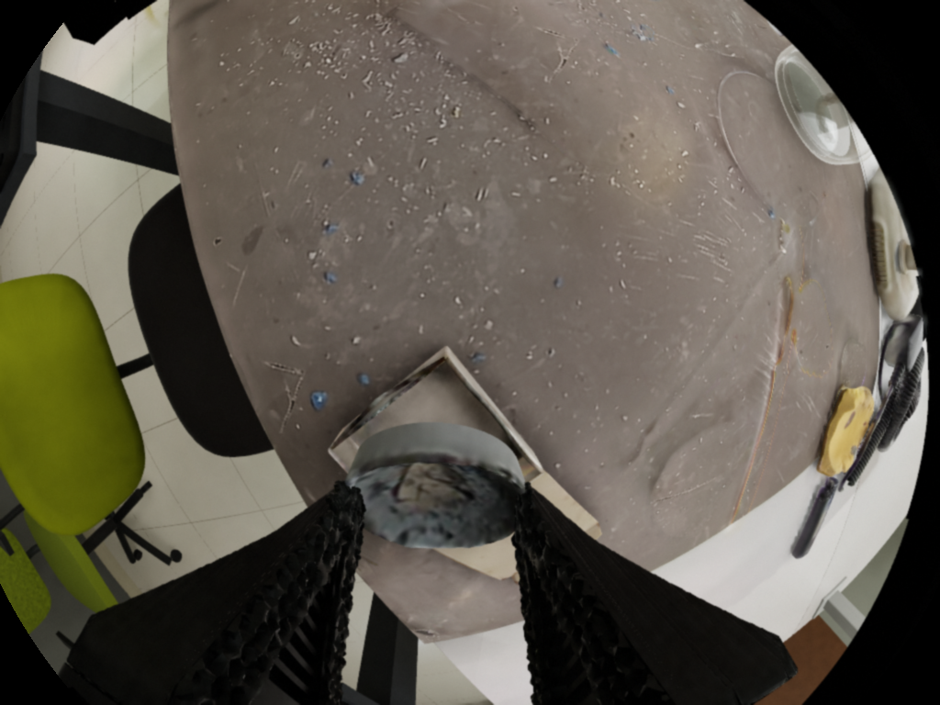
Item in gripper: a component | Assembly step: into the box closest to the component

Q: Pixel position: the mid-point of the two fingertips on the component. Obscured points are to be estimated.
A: [437, 502]
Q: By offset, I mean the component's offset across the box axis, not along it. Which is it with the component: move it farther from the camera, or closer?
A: Move it farther from the camera, 3.1 mm.
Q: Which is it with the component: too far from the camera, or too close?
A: Too close to the camera, 3.1 mm.
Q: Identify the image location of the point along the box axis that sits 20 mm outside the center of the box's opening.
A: [434, 502]
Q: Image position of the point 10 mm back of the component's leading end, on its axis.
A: [435, 505]
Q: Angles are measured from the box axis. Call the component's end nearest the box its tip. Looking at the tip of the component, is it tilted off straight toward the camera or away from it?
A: Toward
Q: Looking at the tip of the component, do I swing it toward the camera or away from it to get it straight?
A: Away
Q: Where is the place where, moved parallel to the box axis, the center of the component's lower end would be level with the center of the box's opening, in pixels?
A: [437, 458]
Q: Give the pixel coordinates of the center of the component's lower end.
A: [436, 476]
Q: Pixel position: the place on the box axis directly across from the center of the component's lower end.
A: [435, 485]
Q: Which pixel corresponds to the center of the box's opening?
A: [436, 466]
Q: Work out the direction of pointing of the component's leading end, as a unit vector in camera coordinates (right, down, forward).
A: [-0.04, -0.57, 0.82]
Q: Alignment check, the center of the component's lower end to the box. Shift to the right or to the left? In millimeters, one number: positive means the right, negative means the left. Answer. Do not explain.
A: 0.0
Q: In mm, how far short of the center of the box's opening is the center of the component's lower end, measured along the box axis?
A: 11.2 mm
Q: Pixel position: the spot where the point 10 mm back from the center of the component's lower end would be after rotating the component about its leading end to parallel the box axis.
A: [435, 496]
